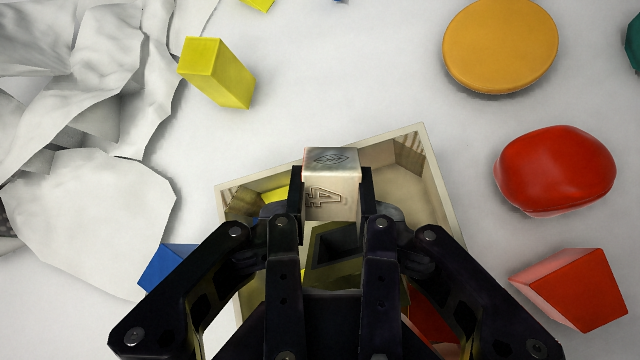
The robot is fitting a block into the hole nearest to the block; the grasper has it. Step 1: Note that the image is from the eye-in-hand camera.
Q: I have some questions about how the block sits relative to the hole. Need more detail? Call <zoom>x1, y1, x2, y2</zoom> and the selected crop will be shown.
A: <zoom>260, 160, 440, 340</zoom>
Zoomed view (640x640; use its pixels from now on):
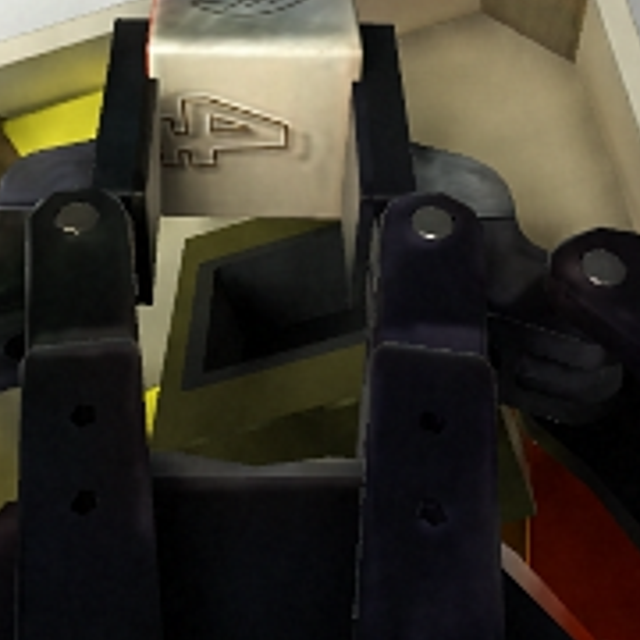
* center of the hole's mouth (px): (300, 290)
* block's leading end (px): (248, 161)
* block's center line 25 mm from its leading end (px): (252, 24)
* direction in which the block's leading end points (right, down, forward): [0.00, 0.85, 0.52]
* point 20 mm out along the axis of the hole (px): (260, 188)
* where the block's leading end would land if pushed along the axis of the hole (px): (300, 295)
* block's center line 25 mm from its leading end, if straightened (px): (193, 20)
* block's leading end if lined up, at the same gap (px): (248, 158)

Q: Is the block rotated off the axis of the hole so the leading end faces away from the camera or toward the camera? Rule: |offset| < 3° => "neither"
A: away

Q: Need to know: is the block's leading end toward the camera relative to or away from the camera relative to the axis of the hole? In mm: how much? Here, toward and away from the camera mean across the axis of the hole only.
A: toward, 1.5 mm

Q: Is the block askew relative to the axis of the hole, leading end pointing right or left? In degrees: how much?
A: left, 18°

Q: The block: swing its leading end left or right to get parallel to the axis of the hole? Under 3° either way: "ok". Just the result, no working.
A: right

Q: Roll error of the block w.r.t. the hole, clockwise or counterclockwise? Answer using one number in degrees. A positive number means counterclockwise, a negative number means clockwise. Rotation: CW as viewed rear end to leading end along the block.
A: 1
